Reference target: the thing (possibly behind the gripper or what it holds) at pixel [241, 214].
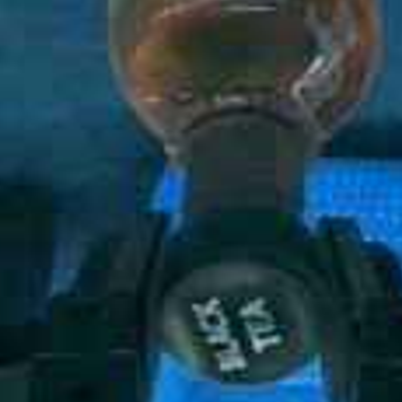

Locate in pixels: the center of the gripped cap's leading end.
(243, 271)
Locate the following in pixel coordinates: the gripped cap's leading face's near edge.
(245, 200)
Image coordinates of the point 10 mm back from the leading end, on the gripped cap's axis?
(243, 305)
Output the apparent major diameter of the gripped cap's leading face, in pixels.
165
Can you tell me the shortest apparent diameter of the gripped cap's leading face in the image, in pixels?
133
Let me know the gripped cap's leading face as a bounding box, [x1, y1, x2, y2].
[161, 201, 325, 334]
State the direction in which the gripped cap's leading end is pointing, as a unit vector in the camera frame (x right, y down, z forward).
[0.03, -0.53, 0.85]
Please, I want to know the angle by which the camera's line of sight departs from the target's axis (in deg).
53
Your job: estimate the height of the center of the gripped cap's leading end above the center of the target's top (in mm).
12.9
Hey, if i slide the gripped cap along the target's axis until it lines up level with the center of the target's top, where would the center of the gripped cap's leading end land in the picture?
(244, 215)
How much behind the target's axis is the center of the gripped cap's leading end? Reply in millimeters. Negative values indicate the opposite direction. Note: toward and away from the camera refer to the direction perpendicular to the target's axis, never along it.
0.2
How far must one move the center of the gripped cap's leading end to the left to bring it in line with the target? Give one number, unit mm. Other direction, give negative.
0.6
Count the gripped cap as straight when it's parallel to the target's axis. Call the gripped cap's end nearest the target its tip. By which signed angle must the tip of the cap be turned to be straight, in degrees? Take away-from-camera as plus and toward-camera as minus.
-21°
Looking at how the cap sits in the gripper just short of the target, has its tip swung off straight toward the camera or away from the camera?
Its tip has swung 21° away from the camera.
